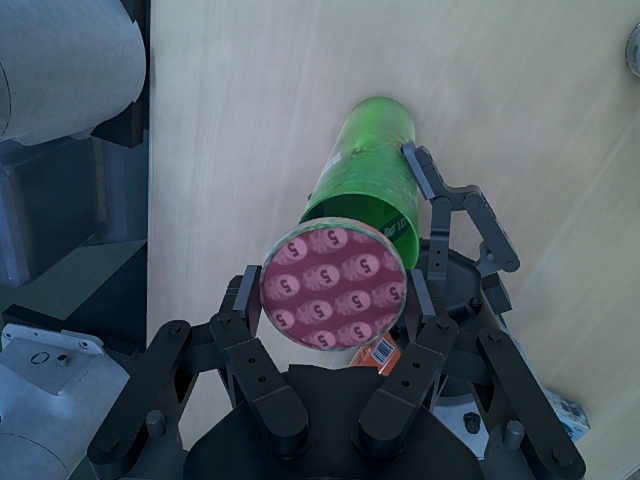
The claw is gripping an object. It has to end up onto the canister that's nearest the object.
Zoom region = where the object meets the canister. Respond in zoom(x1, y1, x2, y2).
zoom(220, 110, 480, 370)
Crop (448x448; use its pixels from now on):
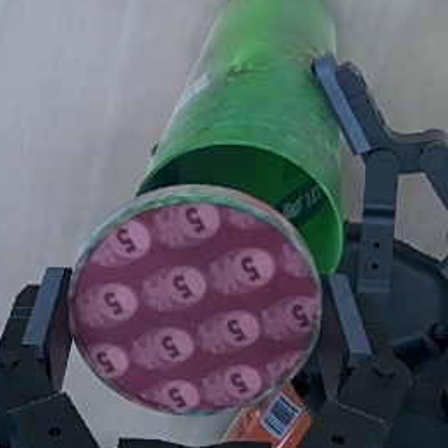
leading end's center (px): [194, 299]
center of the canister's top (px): [233, 238]
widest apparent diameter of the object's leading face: 248 px
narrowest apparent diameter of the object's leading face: 214 px
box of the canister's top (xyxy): [129, 140, 343, 323]
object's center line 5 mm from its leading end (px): [194, 308]
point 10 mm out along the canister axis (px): [229, 256]
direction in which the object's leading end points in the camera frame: [0.02, -0.41, 0.91]
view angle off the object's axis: 30°
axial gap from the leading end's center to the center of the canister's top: 26 mm
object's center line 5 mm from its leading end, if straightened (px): [191, 310]
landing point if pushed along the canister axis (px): [207, 251]
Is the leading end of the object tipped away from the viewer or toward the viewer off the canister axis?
away
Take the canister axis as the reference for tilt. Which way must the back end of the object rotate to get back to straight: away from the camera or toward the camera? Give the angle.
Away from the camera, 8°
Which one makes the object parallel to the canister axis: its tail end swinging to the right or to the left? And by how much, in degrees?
left, 8°
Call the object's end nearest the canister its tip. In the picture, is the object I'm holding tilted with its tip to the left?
Yes
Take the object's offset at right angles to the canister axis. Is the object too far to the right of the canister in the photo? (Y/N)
N
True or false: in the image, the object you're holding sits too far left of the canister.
True
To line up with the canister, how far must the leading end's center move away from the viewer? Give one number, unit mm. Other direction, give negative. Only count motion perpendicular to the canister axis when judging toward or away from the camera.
-7
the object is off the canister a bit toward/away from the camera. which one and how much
away, 7 mm
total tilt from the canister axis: 12°
